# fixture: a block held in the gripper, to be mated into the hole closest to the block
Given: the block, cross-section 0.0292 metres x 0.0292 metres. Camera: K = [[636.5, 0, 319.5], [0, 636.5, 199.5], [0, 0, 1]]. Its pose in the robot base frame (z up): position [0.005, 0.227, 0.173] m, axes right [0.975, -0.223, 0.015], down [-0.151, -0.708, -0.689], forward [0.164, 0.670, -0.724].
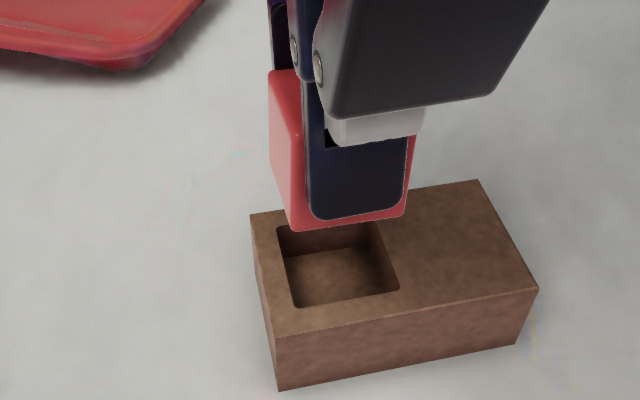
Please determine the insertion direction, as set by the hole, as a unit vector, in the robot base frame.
[0.00, 0.00, -1.00]

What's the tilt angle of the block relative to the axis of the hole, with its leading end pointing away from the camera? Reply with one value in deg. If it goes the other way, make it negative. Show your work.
Leading end at (333, 189)
10 mm back along its center line: (335, 159)
If it were straight, that would be at (334, 161)
The difference has a component of 2.5 px away from the camera
At about 2.71 px/mm, that's 2.5 / 2.71 = 0.9 mm
Its back end leans asin(0.9 / 10) = 5° that way, so its leading end points toward the camera
Answer: -5

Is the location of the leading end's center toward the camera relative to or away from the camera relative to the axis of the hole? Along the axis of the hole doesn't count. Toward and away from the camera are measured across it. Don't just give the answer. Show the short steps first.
Leading end at (333, 189), hole at (335, 257)
Gap along the axis ≈ 24.1 mm
Pushed straight in, it lands at (330, 247)
Its miss has a component of 9.1 px away from the camera
Scale that way ≈ 2.71 px/mm
Offset = 9.1 / 2.71 = 3.4 mm
Answer: away

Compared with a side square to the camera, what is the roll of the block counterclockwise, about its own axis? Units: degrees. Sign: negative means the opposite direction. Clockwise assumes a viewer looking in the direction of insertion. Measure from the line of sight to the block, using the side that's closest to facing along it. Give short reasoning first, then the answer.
Across its leading end, its midline runs from (279, 196) to (386, 182)
Square to the camera, that would run from (278, 185) to (389, 193)
So it's rolled about 18° counterclockwise
Answer: 18

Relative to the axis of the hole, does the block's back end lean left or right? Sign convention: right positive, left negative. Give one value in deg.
1

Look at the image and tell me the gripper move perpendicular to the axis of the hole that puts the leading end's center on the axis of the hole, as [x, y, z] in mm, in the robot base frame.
[0.5, -3.6, 0.0]
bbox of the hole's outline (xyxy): [275, 211, 401, 309]
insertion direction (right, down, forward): [-0.02, 0.69, 0.72]
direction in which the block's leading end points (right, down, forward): [-0.04, 0.75, 0.66]
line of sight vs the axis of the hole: 39 degrees
